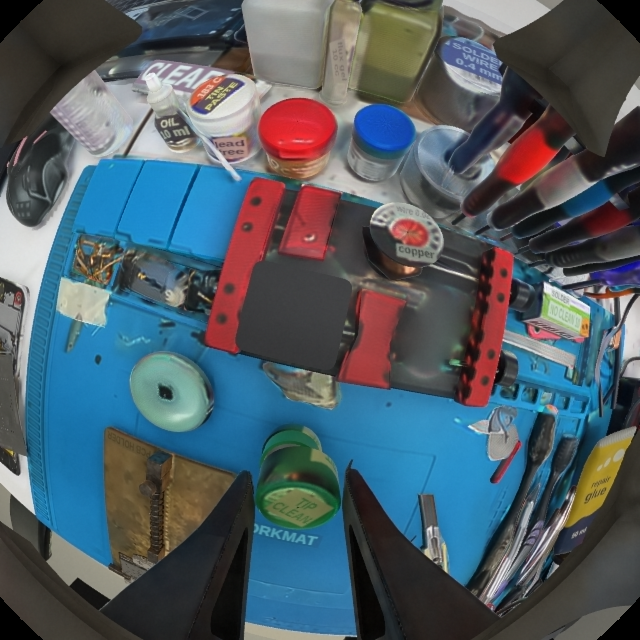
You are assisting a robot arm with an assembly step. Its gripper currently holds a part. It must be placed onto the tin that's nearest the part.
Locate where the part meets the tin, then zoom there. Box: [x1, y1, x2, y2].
[230, 420, 360, 550]
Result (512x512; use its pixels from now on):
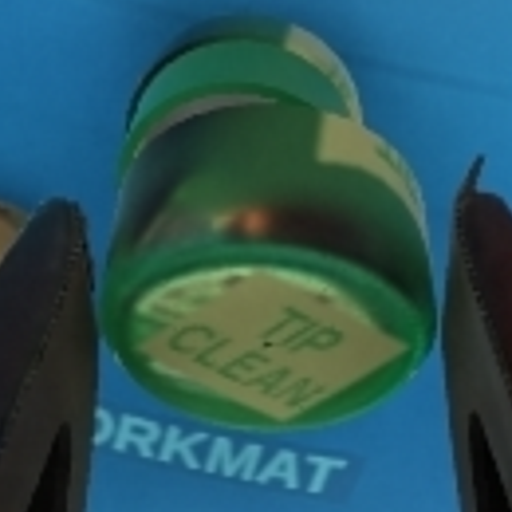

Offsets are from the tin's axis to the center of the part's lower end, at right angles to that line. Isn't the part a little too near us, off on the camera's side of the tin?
Yes

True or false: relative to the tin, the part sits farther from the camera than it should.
False

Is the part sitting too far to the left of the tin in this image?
No

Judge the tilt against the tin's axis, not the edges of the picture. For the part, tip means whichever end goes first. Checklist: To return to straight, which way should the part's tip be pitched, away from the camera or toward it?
The tip should be pitched 16° away from the camera.

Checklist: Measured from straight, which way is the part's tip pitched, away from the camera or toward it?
The tip is pitched 16° toward the camera.
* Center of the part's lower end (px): (270, 219)
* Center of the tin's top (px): (238, 192)
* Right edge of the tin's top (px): (362, 202)
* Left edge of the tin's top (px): (114, 178)
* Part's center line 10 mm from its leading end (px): (268, 290)
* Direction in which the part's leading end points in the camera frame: [-0.04, -0.21, 0.98]
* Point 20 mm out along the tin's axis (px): (227, 284)
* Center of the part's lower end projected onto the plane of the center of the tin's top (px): (272, 177)
